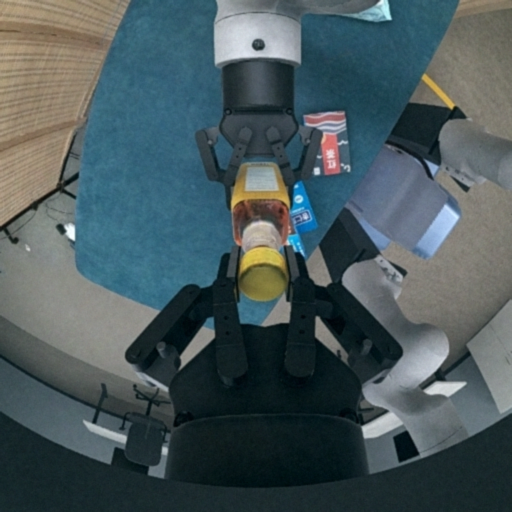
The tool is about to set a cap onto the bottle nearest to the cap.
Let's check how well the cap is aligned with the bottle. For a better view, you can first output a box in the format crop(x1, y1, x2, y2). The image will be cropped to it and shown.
crop(230, 190, 340, 300)
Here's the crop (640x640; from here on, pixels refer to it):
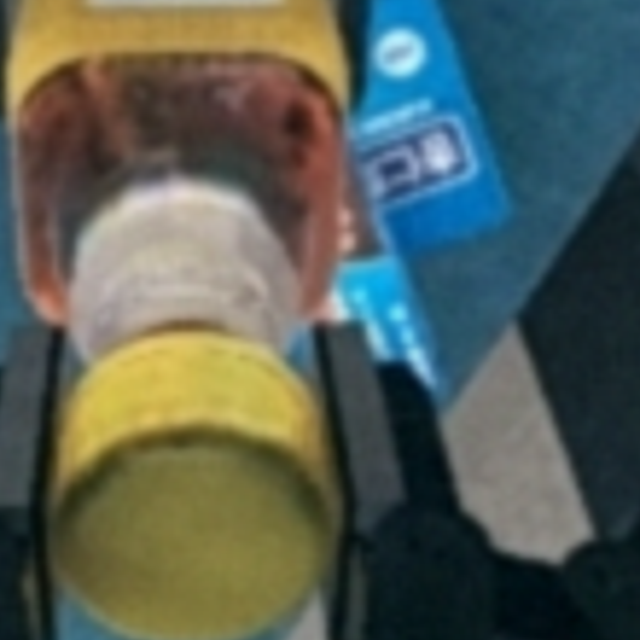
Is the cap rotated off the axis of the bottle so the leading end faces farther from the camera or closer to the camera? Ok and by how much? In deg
0.6 degrees closer
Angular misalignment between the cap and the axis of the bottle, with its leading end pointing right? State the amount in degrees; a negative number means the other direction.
0.1
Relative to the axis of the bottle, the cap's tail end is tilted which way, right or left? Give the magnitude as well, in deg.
0.1 degrees left
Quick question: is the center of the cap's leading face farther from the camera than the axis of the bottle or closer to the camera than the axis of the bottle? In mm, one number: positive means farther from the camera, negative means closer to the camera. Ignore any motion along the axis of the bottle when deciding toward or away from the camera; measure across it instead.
-6.8
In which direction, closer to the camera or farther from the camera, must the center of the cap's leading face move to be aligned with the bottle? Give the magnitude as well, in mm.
6.8 mm farther
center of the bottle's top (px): (187, 389)
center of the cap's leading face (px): (189, 436)
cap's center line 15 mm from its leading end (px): (192, 518)
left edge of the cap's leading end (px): (60, 440)
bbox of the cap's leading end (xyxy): [60, 327, 318, 534]
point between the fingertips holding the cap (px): (188, 412)
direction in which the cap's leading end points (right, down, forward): [0.00, -0.57, 0.82]
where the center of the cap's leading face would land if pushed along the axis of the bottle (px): (186, 346)
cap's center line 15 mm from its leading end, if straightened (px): (192, 517)
